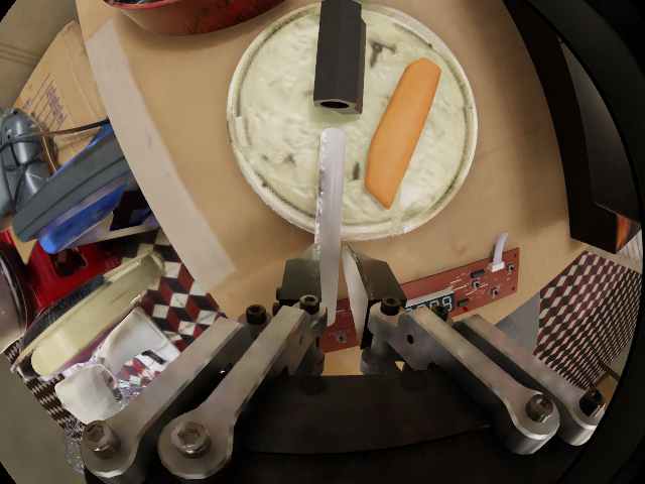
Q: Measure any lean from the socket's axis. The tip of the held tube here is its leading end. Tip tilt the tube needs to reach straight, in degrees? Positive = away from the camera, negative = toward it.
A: -11°
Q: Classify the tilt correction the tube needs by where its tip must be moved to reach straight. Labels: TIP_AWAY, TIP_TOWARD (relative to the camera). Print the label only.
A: TIP_TOWARD
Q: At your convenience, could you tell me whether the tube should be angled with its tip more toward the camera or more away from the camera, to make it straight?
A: Toward
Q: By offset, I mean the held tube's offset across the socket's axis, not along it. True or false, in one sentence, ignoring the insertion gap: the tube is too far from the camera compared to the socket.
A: True, it is too far from the camera.
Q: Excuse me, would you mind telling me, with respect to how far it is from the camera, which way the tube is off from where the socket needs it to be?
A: Too far from the camera
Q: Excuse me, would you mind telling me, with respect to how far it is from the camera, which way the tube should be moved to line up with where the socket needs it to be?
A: Nearer the camera
